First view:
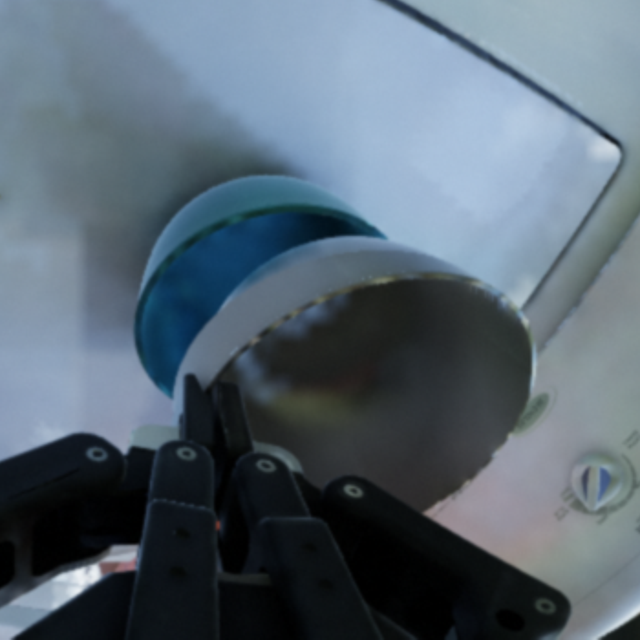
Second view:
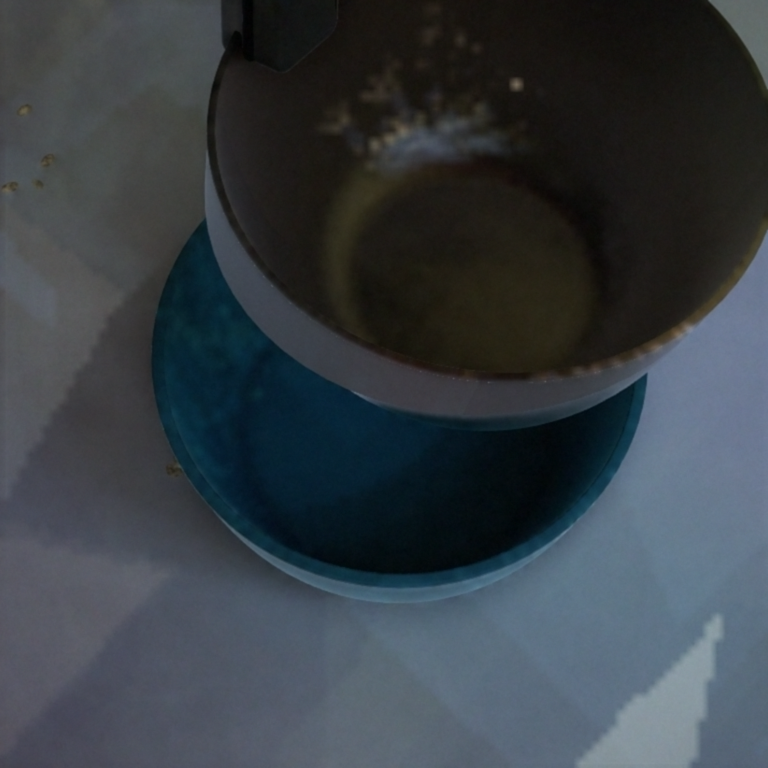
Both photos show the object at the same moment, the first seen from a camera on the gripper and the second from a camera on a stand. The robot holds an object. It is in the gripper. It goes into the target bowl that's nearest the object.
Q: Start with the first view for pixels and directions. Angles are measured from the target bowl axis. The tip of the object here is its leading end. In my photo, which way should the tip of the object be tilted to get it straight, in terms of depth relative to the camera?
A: Toward the camera
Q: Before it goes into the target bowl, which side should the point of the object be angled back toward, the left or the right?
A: It should be angled back toward the right.
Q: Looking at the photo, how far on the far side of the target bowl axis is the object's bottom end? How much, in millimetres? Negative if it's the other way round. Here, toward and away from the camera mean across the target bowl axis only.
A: -9.2
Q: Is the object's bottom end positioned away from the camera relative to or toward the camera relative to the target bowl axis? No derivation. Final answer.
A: Toward
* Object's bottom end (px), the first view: x=319, y=325
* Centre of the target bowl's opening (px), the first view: x=277, y=329
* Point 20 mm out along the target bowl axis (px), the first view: x=288, y=363
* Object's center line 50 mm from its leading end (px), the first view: x=363, y=412
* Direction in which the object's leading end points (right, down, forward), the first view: [-0.27, -0.39, 0.88]
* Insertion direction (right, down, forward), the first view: [-0.25, -0.49, 0.84]
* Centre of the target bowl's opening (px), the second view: x=399, y=346
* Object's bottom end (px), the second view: x=468, y=283
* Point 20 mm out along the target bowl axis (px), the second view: x=400, y=311
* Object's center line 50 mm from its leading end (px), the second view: x=489, y=157
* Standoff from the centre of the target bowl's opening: 15.0 mm
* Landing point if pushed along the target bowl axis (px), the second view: x=466, y=310
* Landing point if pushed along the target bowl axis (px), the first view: x=309, y=300
